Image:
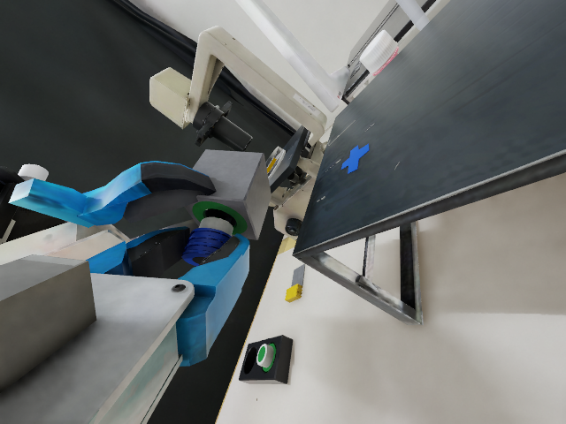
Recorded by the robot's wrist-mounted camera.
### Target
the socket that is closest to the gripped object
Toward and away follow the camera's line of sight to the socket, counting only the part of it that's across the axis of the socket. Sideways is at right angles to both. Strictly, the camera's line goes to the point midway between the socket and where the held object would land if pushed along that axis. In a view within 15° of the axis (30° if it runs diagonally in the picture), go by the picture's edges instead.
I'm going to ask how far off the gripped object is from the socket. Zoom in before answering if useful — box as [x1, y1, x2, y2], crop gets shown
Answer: [170, 190, 270, 290]
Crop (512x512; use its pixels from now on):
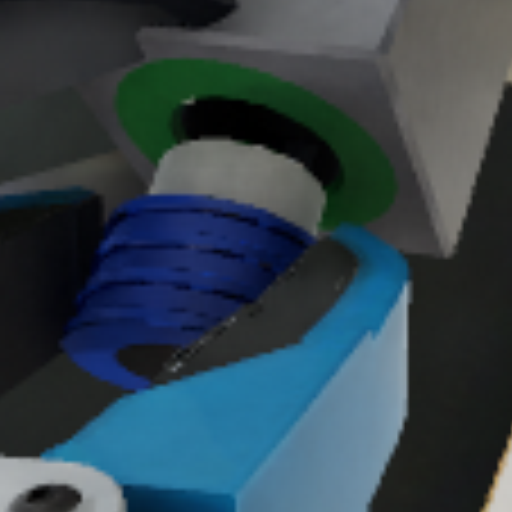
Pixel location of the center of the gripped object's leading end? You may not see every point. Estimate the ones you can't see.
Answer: (245, 180)
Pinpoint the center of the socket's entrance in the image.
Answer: (257, 151)
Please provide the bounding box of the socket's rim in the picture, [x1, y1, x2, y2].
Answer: [172, 98, 340, 198]
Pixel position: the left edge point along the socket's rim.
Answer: (173, 117)
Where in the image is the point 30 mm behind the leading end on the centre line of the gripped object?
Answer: (201, 322)
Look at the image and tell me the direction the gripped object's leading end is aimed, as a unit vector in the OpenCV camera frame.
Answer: [0.08, -0.82, 0.57]
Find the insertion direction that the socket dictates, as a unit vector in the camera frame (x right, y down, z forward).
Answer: [0.18, -0.79, 0.59]
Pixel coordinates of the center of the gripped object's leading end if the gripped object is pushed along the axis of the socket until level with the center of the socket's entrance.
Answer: (258, 151)
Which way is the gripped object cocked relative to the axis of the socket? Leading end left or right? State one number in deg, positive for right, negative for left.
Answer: -6
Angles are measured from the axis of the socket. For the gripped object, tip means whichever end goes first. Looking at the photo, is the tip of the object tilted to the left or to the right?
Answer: To the left.
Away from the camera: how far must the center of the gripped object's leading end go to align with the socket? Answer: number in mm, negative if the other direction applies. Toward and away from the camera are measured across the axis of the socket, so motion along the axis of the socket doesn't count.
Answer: 0.1
